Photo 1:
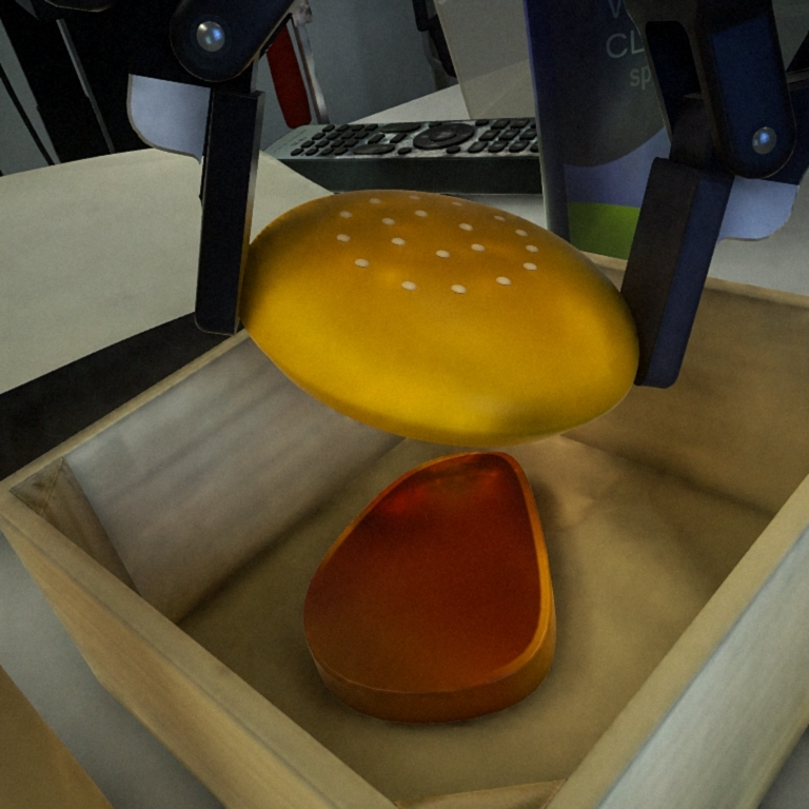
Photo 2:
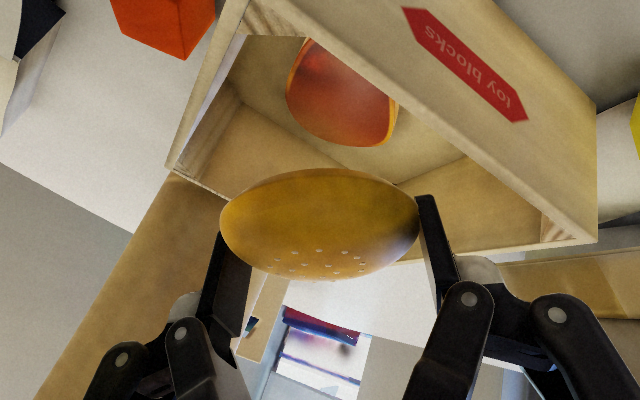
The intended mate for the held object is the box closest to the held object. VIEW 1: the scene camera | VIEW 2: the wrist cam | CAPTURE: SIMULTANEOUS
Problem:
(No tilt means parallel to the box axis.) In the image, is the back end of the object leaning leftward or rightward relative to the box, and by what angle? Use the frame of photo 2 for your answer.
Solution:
Rightward, 19.9°

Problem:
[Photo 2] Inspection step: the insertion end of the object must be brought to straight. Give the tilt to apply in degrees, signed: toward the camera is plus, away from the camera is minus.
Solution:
7.6°

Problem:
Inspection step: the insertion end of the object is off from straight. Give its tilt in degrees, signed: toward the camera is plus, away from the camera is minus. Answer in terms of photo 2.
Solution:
-7.6°

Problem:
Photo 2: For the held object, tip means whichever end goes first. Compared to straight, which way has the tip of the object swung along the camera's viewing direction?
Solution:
Away from the camera

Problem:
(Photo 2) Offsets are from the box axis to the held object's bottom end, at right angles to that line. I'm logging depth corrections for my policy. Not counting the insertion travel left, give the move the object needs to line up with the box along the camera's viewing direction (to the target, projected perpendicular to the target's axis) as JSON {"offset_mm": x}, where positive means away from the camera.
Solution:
{"offset_mm": 6.4}

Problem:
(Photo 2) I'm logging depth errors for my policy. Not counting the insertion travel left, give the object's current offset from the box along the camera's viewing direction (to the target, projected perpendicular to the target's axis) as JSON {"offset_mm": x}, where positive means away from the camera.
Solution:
{"offset_mm": -6.4}

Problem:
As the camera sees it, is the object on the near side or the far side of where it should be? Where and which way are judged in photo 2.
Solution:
the near side

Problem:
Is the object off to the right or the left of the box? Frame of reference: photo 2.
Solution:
It's off to the left.
